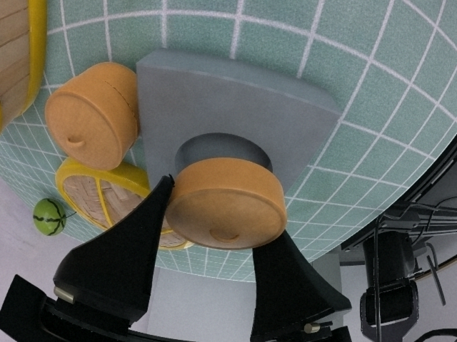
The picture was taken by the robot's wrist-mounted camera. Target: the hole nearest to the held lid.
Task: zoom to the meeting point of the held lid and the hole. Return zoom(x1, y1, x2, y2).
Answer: zoom(90, 70, 300, 280)
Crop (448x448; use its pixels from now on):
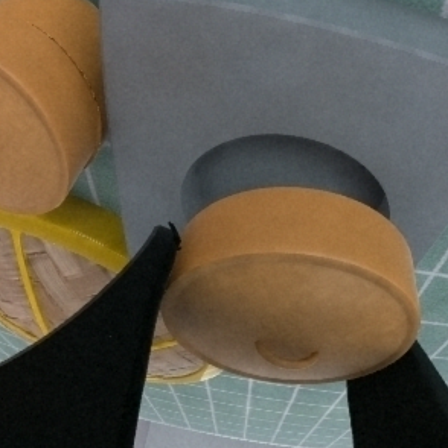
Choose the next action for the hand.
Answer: Swing the held lid's tail end 2.3° left and 4.1° farther from the camera, pivoting on its leading end. Shift the held lid 0.0052 m left and 0.0028 m farther from the camera. Then push it straight in.
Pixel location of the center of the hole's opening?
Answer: (283, 218)
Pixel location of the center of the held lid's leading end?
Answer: (293, 276)
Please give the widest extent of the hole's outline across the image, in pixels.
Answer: 210
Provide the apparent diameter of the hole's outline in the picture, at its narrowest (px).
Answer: 140
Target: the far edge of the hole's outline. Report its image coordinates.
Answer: (276, 275)
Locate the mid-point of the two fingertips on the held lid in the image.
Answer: (277, 297)
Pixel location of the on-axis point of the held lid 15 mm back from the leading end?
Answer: (289, 325)
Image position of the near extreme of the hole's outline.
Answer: (293, 135)
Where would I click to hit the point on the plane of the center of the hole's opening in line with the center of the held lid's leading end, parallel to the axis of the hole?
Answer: (301, 214)
